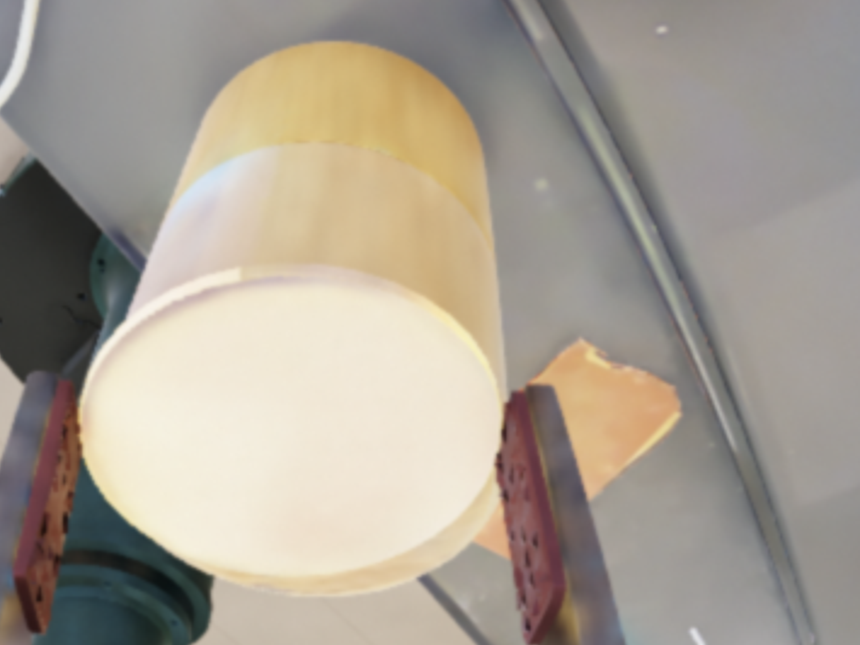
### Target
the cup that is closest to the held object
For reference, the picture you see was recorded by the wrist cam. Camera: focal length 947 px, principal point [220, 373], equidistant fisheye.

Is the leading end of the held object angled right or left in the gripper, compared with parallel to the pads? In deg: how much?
Hard to tell from this view: probably between 7 deg left and 26 deg right. I'd look again from closer, or from another side.

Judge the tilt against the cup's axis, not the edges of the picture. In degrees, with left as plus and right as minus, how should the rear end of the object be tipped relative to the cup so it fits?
+6°

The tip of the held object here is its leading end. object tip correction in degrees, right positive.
6

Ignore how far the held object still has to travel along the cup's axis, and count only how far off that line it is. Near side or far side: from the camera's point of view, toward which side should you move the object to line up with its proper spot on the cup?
Far side

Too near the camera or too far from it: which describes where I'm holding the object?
Too near the camera.

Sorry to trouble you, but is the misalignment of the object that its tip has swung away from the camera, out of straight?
Yes

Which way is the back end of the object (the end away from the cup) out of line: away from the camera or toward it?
Toward it
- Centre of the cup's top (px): [294, 493]
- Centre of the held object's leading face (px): [290, 436]
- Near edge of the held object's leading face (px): [314, 262]
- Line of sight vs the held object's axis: 45 deg
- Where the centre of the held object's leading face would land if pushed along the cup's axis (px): [296, 401]
